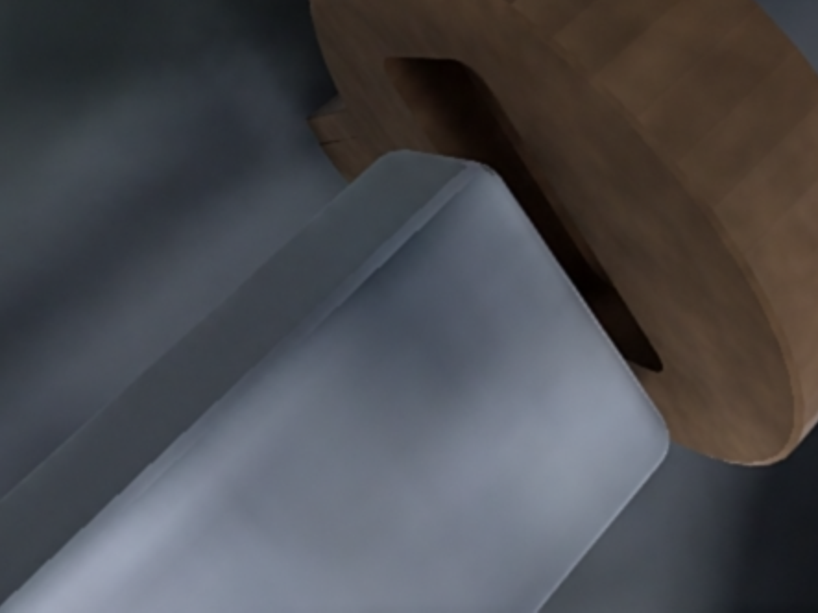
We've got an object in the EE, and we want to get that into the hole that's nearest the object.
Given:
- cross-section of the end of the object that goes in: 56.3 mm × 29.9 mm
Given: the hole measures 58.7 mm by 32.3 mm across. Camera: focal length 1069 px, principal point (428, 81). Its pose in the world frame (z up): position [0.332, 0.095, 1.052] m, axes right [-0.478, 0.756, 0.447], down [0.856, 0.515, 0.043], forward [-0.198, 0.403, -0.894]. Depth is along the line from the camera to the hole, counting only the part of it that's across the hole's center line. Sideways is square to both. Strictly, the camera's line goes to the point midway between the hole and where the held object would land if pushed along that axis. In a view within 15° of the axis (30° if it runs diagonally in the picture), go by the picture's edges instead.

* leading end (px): (539, 285)
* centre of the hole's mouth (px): (519, 212)
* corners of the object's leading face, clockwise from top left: (401, 140), (495, 156), (684, 436), (573, 384)
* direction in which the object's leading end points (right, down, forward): [0.70, -0.62, 0.36]
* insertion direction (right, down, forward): [0.73, -0.60, 0.33]
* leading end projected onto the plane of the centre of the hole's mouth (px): (564, 261)
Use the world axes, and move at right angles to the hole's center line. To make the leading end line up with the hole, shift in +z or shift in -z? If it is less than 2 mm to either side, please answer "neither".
-z
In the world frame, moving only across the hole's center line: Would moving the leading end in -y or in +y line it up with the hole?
-y
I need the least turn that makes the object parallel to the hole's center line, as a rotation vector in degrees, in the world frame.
[1, 2, -1]
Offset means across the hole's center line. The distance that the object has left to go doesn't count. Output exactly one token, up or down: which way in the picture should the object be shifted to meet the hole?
up
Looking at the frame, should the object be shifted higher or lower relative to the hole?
Higher
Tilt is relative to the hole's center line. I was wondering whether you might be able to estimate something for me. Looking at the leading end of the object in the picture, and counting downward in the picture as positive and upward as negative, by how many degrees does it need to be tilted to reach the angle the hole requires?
+2°
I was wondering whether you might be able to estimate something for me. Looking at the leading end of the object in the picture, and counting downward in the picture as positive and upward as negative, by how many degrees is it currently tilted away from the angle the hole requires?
-2°
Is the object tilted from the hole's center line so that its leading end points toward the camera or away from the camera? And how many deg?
away, 1°
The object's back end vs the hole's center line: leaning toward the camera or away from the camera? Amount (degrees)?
toward, 1°
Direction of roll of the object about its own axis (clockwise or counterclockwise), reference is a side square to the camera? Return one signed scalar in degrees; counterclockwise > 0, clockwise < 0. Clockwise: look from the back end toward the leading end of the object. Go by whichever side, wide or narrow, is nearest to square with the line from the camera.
-32
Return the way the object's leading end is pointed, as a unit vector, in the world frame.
[-0.93, 0.35, -0.04]
